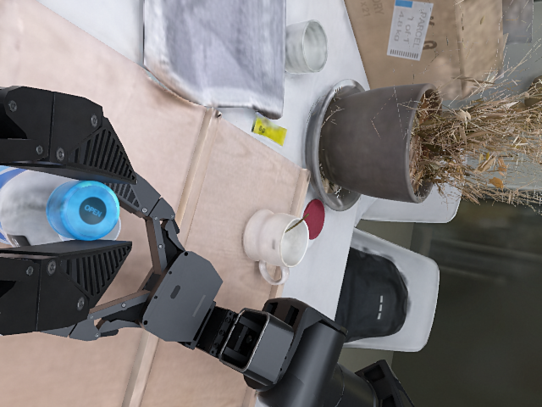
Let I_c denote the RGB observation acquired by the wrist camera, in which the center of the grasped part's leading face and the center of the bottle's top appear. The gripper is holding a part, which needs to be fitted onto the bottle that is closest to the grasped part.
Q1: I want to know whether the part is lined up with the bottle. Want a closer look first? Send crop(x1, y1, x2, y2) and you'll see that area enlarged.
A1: crop(0, 120, 180, 300)
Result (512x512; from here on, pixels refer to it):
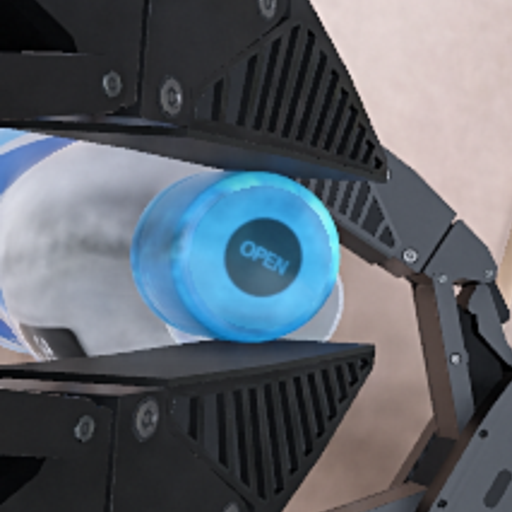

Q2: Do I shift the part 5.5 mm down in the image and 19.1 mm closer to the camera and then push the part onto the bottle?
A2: Not yet. That move goes the wrong way. Swing the part's back end 5 degrees down in the image and 3 degrees farther from the camera, pivoting on its leading end. Shift the part 5.5 mm down in the image and 19.1 mm farther from the camera. Then guide it straight on.
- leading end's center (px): (219, 254)
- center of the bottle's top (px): (287, 305)
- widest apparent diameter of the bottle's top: 129 px
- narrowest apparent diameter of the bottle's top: 112 px
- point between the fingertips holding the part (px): (309, 259)
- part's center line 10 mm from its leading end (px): (245, 255)
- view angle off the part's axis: 25 degrees
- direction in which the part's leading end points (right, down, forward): [-0.79, -0.02, 0.62]
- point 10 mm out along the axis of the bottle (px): (313, 313)
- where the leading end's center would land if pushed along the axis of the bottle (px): (208, 250)
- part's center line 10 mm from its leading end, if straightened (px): (245, 261)
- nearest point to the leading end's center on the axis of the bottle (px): (298, 308)
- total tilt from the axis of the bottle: 6 degrees
